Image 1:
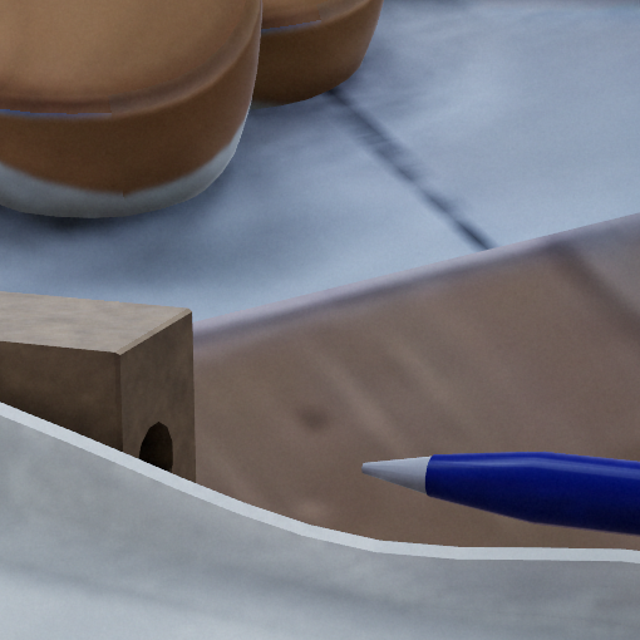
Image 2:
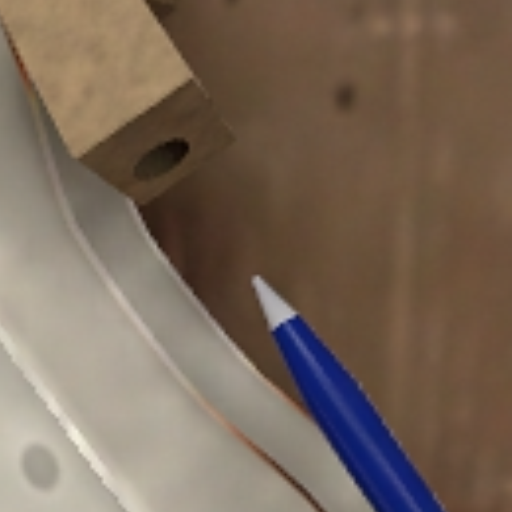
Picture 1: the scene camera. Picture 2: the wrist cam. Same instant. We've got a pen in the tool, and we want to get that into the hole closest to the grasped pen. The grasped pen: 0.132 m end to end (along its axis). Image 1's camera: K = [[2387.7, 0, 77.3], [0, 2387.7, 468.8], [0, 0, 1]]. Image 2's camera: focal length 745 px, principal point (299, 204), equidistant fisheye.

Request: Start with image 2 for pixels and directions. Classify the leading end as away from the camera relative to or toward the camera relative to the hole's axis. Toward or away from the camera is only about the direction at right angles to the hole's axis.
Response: Toward
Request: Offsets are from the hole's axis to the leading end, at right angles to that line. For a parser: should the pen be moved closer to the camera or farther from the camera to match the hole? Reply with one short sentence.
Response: It should be moved farther from the camera.
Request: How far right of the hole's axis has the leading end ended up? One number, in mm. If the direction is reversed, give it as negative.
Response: +3
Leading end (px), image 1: (363, 468)
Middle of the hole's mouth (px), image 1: (155, 465)
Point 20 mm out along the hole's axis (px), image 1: (317, 484)
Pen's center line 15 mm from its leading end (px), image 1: (493, 482)
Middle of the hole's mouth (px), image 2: (161, 160)
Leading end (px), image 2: (255, 278)
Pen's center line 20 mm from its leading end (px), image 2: (332, 396)
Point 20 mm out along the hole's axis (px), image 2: (226, 265)
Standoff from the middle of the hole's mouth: 25 mm
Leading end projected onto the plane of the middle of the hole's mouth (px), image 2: (172, 146)
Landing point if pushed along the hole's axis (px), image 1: (164, 444)
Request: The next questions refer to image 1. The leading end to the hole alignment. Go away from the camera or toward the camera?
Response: Toward
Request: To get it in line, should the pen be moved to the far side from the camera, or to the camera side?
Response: To the camera side, 2 mm.
